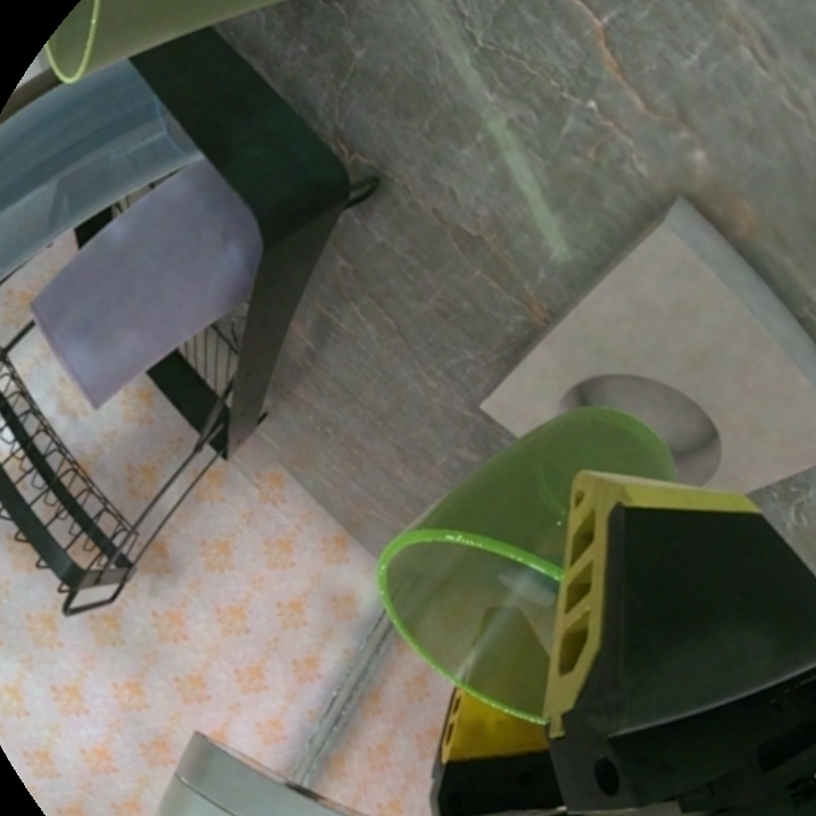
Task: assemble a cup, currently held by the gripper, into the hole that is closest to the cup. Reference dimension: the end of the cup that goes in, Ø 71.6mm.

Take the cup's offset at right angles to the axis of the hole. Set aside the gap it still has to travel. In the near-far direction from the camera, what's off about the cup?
It's too far from the camera.

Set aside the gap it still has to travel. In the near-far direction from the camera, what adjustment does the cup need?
Move it nearer the camera.

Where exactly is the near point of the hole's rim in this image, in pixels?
(660, 382)

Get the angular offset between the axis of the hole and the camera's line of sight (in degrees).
49°

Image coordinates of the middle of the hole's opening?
(635, 443)

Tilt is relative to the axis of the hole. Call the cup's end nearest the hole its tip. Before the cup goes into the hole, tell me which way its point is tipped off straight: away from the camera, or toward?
Away

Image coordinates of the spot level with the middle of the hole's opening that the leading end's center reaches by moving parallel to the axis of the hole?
(616, 442)

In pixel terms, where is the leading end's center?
(603, 473)

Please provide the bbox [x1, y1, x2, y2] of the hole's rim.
[555, 374, 721, 497]

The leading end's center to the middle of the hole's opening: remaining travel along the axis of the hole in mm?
18.0 mm

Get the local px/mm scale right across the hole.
2.3
